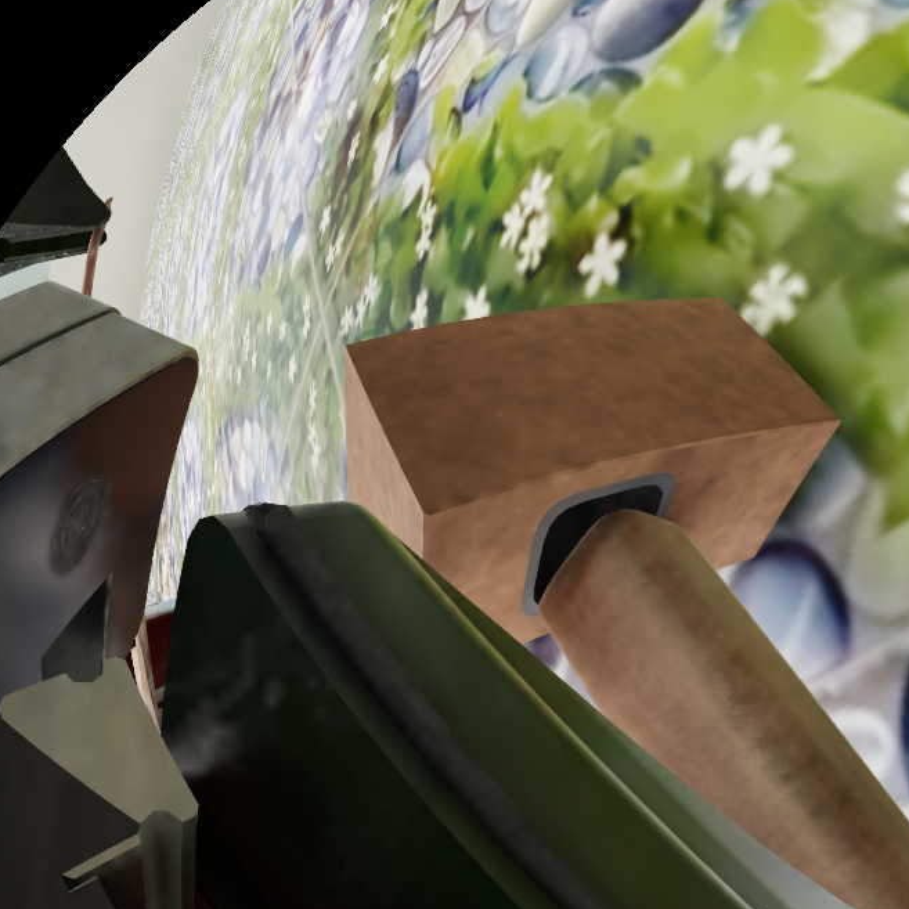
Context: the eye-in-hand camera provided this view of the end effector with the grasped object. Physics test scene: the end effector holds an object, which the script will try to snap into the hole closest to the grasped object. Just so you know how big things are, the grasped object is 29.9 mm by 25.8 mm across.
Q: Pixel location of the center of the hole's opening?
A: x=596, y=546
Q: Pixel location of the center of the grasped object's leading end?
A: x=605, y=561
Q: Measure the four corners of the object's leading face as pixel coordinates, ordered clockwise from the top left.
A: x=606, y=499, x=678, y=524, x=604, y=613, x=529, y=602
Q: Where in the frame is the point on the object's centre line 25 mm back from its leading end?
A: x=665, y=648
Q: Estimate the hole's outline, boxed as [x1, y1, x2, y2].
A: [533, 484, 662, 605]
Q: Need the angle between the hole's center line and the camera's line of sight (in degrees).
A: 60
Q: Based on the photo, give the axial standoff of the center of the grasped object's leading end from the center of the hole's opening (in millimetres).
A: 1.8
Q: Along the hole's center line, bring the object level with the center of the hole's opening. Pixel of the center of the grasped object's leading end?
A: x=600, y=555
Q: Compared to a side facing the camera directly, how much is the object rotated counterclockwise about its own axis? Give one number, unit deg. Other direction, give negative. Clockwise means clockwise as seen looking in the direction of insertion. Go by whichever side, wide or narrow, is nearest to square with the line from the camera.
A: 27
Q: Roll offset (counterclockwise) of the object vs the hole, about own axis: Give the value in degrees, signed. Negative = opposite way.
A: -31
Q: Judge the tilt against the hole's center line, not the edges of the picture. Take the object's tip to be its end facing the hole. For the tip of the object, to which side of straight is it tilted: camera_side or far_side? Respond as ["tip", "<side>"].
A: ["tip", "far_side"]
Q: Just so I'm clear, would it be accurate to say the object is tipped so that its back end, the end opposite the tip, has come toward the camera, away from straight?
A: Yes
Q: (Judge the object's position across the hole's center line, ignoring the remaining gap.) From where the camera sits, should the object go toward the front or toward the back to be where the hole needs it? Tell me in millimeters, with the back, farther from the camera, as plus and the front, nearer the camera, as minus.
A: -4.2 mm
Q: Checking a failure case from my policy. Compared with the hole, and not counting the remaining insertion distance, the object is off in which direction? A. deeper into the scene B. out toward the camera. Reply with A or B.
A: A
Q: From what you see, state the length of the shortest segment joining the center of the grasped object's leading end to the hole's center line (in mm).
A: 4.2
